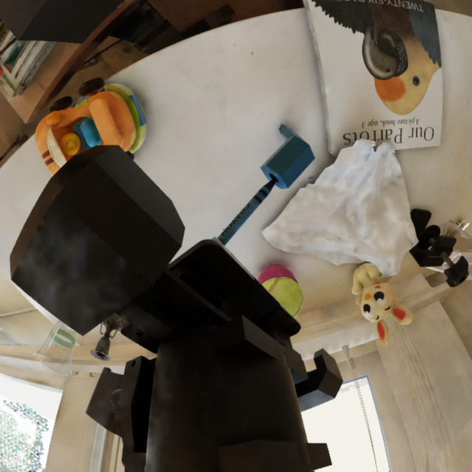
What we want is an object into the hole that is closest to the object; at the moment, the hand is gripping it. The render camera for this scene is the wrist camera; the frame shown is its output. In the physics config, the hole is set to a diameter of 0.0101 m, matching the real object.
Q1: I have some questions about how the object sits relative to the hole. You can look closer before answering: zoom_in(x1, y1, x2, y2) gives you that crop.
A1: zoom_in(220, 150, 320, 250)
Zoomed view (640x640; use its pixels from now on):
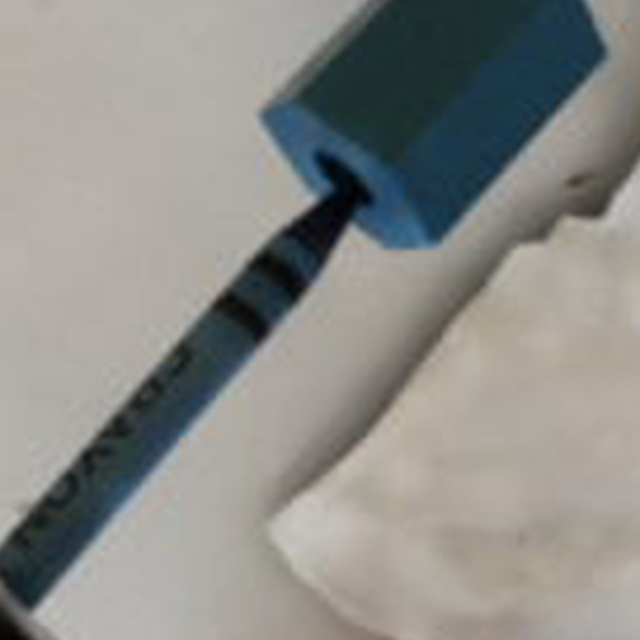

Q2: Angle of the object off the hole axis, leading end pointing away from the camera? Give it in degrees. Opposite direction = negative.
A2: 11.4

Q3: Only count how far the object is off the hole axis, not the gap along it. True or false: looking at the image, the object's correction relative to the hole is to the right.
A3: False

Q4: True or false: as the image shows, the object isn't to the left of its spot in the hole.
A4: True

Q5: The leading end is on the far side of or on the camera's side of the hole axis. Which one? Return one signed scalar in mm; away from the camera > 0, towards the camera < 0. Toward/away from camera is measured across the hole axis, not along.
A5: 0.2

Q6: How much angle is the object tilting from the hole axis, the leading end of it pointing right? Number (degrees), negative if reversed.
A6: -1.5

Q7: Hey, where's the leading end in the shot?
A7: [351, 192]

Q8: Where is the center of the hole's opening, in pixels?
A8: [343, 179]

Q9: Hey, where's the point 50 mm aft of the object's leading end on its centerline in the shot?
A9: [102, 478]

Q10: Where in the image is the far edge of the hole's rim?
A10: [335, 188]

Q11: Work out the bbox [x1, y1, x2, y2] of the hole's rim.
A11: [313, 150, 374, 207]

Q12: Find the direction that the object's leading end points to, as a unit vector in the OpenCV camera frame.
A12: [0.63, -0.74, 0.23]

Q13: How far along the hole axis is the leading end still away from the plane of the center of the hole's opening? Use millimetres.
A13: 0.4 mm

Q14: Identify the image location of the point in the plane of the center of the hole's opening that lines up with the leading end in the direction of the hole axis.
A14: [354, 189]

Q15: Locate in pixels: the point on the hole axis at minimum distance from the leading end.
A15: [341, 181]

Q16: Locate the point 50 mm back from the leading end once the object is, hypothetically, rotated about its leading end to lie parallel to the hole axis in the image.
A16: [85, 480]

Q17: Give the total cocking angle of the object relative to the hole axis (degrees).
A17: 11.5°
